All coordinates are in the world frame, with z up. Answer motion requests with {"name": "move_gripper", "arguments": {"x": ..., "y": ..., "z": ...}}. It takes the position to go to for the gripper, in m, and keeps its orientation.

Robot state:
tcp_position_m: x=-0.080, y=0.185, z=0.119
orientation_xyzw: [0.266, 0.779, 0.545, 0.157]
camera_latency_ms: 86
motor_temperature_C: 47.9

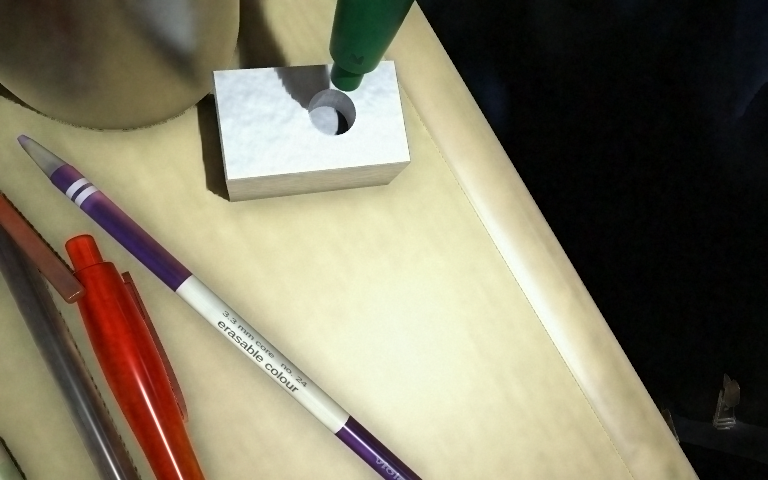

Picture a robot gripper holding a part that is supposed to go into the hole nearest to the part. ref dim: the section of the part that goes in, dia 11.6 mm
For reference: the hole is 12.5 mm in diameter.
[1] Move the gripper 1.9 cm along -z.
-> {"name": "move_gripper", "arguments": {"x": -0.080, "y": 0.185, "z": 0.100}}
